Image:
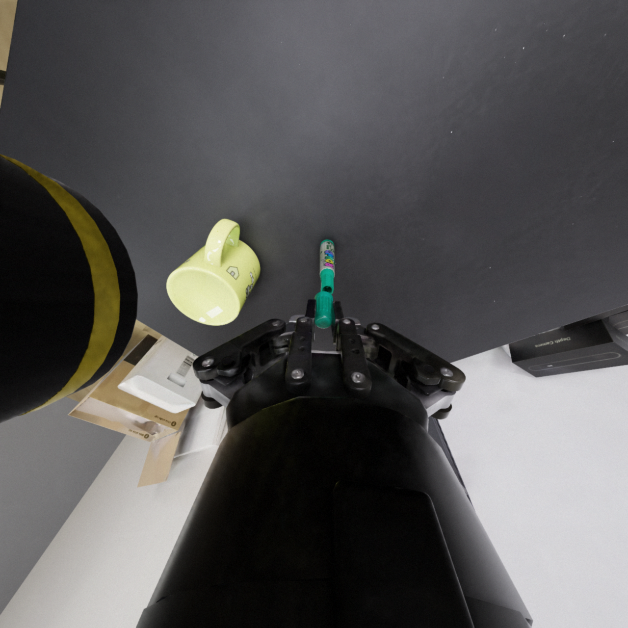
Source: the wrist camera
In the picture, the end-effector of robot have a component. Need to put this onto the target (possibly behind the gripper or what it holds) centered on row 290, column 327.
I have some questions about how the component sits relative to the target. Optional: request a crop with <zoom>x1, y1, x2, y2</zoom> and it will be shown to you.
<zoom>280, 250, 380, 350</zoom>
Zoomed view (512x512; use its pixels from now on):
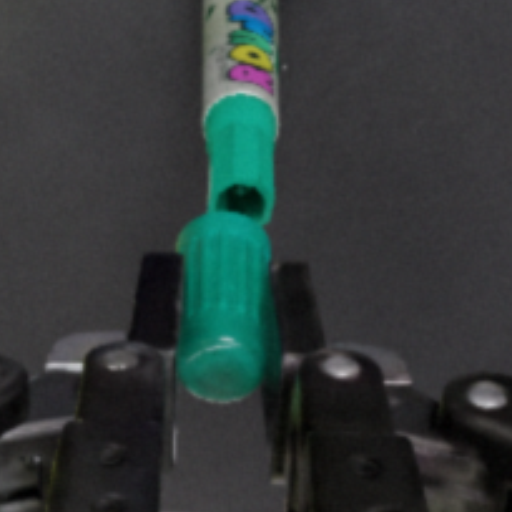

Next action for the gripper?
Tilt the component's rear end 2 deg toward the viewer, pivoting on its leading end. Move the component 3.3 mm to the right. Then slide it straight on.

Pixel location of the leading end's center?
[222, 249]

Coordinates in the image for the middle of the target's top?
[240, 206]

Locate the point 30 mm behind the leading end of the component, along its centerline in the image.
[220, 363]

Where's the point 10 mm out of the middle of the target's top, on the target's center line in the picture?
[240, 236]

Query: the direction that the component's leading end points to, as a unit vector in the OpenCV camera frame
[0.05, -0.66, 0.75]

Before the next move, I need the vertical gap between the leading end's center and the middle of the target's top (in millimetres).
13.7 mm

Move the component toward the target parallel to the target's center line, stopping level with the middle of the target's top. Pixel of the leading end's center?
[223, 208]

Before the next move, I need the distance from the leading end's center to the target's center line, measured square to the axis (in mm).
3.3 mm
